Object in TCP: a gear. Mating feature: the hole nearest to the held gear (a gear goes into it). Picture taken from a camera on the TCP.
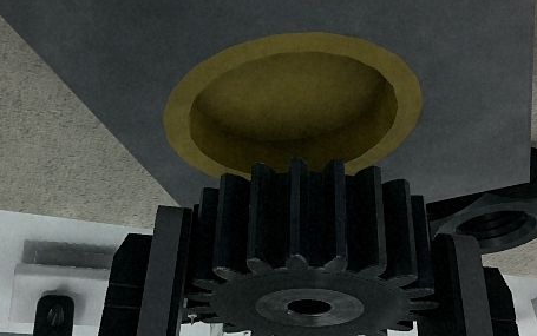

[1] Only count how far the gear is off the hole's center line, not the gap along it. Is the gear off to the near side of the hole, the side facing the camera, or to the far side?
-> near

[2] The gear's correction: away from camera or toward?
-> Away from the camera.

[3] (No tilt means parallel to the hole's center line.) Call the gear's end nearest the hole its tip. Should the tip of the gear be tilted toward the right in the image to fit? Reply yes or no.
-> no
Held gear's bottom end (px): (309, 218)
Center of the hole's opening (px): (292, 121)
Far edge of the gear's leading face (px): (314, 265)
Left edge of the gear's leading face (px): (195, 220)
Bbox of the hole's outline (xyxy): [188, 51, 398, 176]
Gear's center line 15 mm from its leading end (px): (309, 284)
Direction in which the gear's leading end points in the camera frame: [0.04, -0.83, 0.56]
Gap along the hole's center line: 27.6 mm
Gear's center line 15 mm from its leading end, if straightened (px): (317, 283)
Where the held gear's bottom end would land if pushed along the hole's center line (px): (296, 116)
